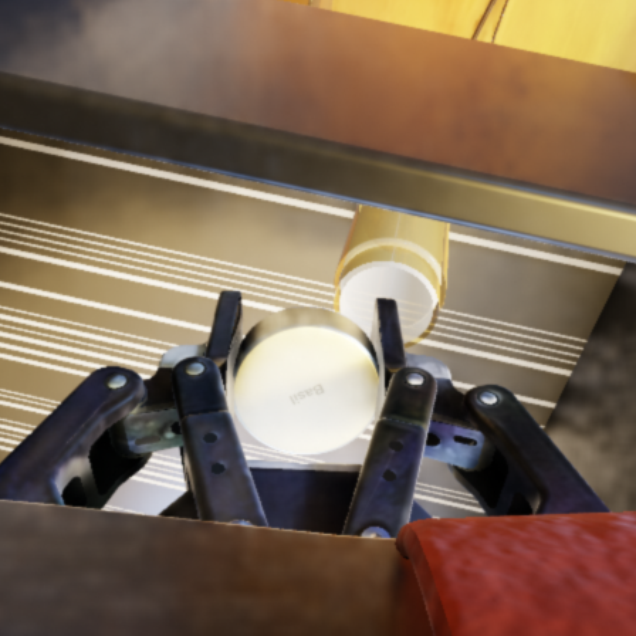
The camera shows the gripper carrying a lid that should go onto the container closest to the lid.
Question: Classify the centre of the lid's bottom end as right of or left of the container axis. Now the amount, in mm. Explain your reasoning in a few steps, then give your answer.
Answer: Leading end at [306, 372], container at [388, 291]
Gap along the axis ≈ 60.7 mm
Pushed straight on, it lands at [337, 273]
Its miss has a component of 54.1 px left
Scale that way ≈ 2.62 px/mm
Offset = 54.1 / 2.62 = 20.6 mm
Final answer: Left, 20.6 mm

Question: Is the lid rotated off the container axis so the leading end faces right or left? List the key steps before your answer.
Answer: Leading end at [306, 372]
10 mm back along its center line: [306, 388]
If it were straight, that would be at [299, 393]
The difference has a component of 5.8 px right
At about 3.4 px/mm, that's 5.8 / 3.4 = 1.7 mm
Its tail end leans asin(1.7 / 10) = 10° that way, so its leading end points left
Final answer: Left

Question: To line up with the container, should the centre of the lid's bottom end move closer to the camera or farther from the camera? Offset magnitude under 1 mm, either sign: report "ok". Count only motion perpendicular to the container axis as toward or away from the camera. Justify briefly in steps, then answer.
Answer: Leading end at [306, 372], container at [388, 291]
Gap along the axis ≈ 60.7 mm
Pushed straight on, it lands at [337, 273]
Its miss has a component of 5.3 px closer to the camera
Scale that way ≈ 2.25 px/mm
Offset = 5.3 / 2.25 = 2.4 mm
Final answer: Farther

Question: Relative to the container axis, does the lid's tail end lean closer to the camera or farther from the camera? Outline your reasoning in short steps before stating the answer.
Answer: If it were straight, the lid would be seen about 40° from end-on
It's seen about 29° from end-on
Its tail end leans 40 - 29 = 11° closer to the camera, so its leading end points farther from the camera
Final answer: Closer

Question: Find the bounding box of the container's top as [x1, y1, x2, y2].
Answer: [334, 242, 443, 336]

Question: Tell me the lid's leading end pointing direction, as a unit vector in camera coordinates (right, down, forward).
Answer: [-0.05, -0.46, 0.89]
